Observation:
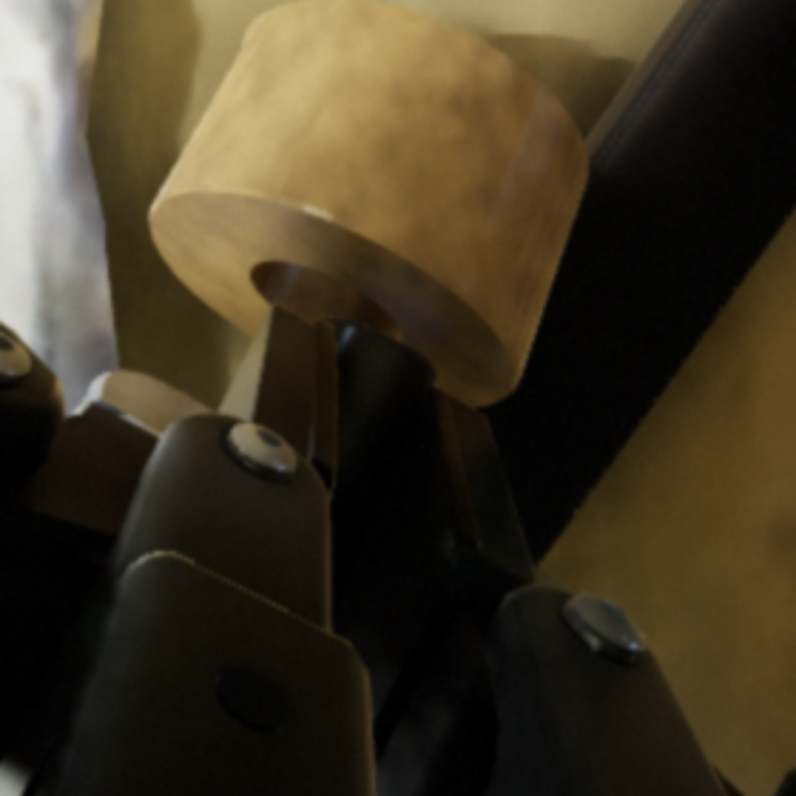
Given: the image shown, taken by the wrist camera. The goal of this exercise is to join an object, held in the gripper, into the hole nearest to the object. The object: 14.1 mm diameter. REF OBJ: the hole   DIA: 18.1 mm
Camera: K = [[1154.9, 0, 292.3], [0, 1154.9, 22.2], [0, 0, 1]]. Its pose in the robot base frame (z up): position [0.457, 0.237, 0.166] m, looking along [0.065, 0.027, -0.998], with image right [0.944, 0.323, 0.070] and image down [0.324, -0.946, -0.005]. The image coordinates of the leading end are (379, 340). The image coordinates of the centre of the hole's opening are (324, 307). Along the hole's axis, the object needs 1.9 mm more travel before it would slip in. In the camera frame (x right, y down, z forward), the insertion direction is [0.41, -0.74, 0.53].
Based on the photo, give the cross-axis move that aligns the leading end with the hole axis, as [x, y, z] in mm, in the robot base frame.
[-6.2, -1.0, -4.0]

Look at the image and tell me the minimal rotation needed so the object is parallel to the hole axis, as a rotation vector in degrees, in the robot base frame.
[-7, 0, -2]

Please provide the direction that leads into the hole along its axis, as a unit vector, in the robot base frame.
[0.18, 0.85, -0.49]

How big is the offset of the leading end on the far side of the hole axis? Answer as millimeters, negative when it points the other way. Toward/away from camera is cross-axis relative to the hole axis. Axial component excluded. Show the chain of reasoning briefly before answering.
Leading end at (379, 340), hole at (324, 307)
Gap along the axis ≈ 1.9 mm
Pushed straight in, it lands at (386, 325)
Its miss has a component of 10.2 px closer to the camera
Scale that way ≈ 3.31 px/mm
Offset = 10.2 / 3.31 = 3.1 mm
Answer: -3.1

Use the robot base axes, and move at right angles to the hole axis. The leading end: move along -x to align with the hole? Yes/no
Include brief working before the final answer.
Move right ≈ -6.8 mm, along [0.97, -0.09, 0.21]
Move farther from the camera ≈ 3.1 mm, along [0.14, -0.52, -0.84]
x: -6.8 × 0.97 + 3.1 × 0.14 = -6.2 mm
Answer: yes

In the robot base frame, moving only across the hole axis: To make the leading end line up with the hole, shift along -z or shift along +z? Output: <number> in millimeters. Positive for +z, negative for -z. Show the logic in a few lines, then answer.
Move right ≈ -6.8 mm, along [0.97, -0.09, 0.21]
Move farther from the camera ≈ 3.1 mm, along [0.14, -0.52, -0.84]
z: -6.8 × 0.21 + 3.1 × -0.84 = -4.0 mm
Answer: -4.0

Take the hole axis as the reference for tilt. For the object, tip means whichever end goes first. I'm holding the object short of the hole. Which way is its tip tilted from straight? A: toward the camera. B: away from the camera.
A

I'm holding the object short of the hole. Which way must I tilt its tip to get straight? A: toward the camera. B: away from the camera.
B
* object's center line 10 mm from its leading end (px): (342, 431)
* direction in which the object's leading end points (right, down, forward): [0.41, -0.80, 0.43]
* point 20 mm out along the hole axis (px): (245, 481)
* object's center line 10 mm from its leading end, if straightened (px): (342, 428)
